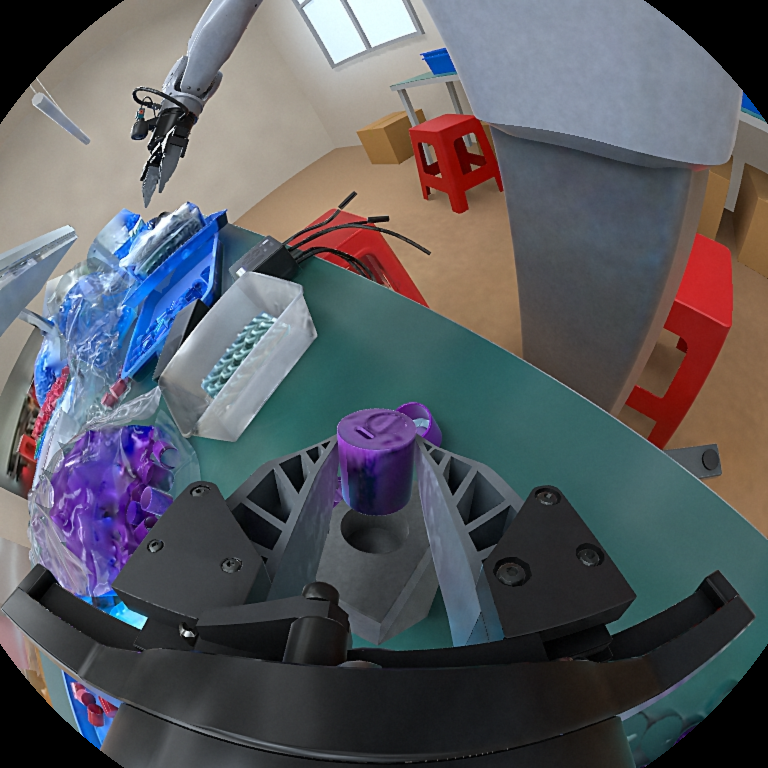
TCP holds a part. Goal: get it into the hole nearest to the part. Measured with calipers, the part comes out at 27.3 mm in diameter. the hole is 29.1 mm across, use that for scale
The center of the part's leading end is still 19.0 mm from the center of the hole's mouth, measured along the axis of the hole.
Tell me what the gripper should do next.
Tilt the part's rear end 3° to the right, pivoting on its leading end. Move the part 0.002 m nearer to the camera. Then slide it straight in.
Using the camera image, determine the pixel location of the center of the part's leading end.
(377, 491)
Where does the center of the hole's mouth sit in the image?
(374, 526)
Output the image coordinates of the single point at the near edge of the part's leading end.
(375, 516)
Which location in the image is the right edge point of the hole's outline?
(409, 528)
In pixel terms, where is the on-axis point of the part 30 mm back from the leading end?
(376, 427)
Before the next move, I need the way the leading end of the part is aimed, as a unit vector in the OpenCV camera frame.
[-0.01, 0.91, 0.40]
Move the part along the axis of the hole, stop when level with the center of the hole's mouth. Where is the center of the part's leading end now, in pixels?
(375, 522)
